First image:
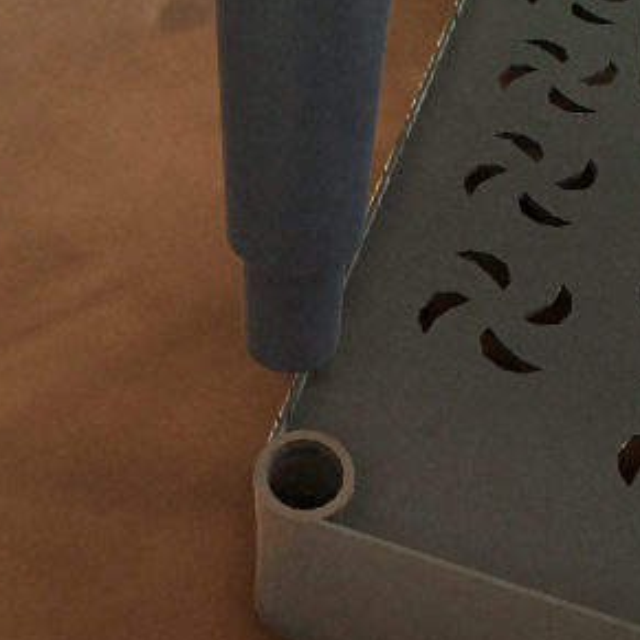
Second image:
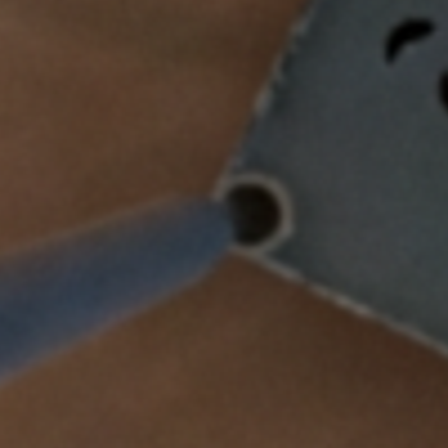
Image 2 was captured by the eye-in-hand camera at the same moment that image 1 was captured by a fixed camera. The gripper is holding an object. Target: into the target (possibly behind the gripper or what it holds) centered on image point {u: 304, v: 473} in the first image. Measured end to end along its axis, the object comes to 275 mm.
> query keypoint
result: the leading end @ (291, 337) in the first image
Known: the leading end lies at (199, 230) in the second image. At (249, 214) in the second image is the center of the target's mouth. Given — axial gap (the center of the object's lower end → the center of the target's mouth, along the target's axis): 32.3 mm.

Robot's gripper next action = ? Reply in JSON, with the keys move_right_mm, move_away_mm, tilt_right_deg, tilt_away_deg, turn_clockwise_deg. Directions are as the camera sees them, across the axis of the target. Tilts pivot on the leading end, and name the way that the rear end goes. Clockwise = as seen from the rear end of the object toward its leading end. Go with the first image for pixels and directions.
{"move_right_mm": 2.6, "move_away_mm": -3.1, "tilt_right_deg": -1, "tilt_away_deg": -6, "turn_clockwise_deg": 0}
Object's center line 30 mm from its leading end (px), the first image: (297, 136)
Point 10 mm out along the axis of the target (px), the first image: (305, 443)
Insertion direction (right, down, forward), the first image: [0.00, 0.57, 0.82]
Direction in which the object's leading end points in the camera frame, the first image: [-0.01, 0.66, 0.75]
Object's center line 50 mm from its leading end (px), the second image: (134, 258)
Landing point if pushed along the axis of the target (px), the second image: (238, 197)
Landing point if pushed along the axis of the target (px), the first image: (289, 456)

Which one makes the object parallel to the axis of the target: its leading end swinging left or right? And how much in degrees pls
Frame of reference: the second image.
Right, 1°

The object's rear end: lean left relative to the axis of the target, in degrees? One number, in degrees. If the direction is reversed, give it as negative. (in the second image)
-1

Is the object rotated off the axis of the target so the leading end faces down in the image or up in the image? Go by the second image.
Down

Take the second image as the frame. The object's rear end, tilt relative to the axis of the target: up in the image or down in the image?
Up

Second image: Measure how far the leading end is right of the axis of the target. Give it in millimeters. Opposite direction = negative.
-2.2
